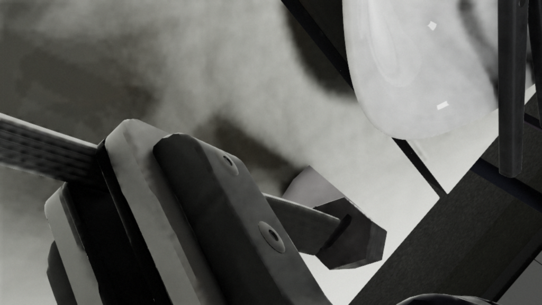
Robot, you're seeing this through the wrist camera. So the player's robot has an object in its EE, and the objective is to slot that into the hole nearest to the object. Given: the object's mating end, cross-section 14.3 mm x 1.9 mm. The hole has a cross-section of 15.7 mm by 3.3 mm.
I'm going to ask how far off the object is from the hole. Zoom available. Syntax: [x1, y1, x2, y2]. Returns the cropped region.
[270, 165, 410, 305]
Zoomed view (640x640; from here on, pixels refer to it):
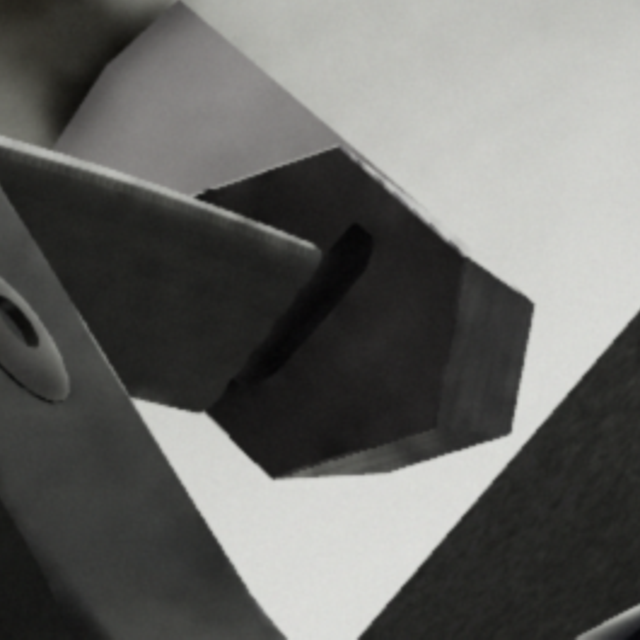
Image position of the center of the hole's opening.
[304, 309]
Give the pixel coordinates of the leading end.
[262, 332]
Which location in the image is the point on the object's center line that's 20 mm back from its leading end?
[140, 293]
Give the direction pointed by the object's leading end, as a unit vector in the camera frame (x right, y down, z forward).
[0.47, 0.26, 0.84]
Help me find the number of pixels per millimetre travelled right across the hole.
12.6
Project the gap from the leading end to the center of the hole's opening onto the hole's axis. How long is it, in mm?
Hard to tell when looking along the axis: roughly 12 to 31 mm. A look from the side would help.
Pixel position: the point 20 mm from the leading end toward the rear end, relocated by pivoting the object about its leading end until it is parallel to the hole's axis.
[198, 316]
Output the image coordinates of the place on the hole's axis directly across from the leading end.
[250, 291]
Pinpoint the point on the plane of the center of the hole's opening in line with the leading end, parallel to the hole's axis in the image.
[315, 345]
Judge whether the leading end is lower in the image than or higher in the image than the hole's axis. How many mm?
2.8 mm lower
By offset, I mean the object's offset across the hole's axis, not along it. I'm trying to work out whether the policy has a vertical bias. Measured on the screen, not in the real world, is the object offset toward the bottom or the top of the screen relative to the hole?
Bottom
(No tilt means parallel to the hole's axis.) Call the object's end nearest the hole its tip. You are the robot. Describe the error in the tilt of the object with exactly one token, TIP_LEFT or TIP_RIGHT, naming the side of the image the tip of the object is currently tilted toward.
TIP_RIGHT
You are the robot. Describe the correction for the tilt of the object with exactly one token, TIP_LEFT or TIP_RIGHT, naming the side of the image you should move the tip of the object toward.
TIP_LEFT
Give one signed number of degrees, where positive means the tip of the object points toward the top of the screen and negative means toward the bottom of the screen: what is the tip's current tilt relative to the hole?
-4
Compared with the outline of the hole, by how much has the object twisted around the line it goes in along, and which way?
Anticlockwise, 3°.
